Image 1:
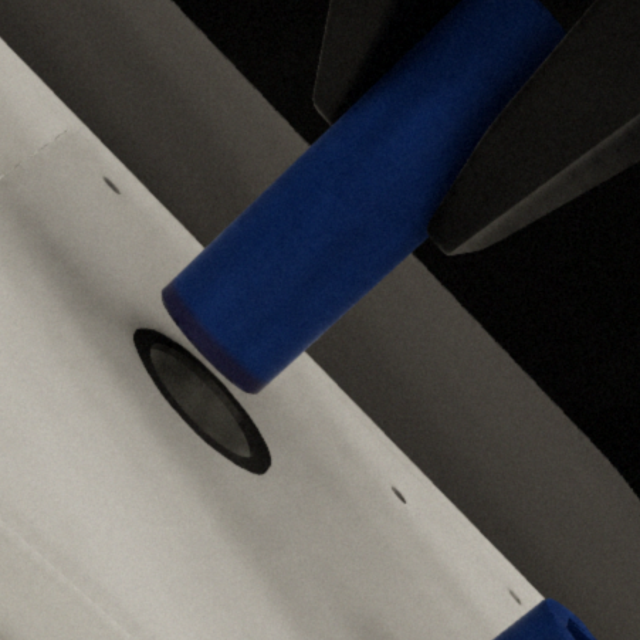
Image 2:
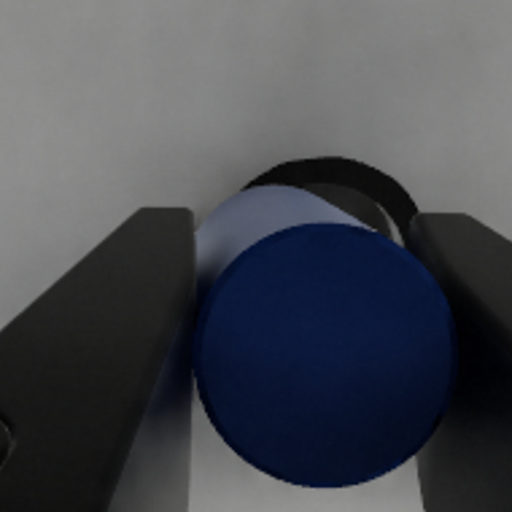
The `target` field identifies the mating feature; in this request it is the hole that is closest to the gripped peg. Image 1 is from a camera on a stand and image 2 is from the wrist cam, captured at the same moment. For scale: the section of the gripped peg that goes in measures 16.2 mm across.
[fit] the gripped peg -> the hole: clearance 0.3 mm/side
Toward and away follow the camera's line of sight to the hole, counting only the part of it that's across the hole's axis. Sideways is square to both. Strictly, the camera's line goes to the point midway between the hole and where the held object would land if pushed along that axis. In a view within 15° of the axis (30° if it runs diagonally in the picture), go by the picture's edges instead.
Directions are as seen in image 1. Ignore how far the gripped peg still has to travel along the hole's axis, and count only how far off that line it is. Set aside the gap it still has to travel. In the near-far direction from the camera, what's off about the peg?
It's too far from the camera.

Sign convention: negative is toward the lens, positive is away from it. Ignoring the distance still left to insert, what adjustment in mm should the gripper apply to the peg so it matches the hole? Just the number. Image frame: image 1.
-2.3

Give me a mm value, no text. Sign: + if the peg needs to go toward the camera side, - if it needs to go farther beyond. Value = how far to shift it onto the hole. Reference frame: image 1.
2.3

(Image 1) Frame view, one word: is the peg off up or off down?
up

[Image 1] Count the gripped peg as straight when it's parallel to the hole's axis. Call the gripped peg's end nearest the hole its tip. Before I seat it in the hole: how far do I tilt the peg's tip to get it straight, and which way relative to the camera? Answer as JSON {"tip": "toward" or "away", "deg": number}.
{"tip": "away", "deg": 5}

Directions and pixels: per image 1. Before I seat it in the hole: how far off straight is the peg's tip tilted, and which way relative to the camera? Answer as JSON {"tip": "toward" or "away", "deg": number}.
{"tip": "toward", "deg": 5}
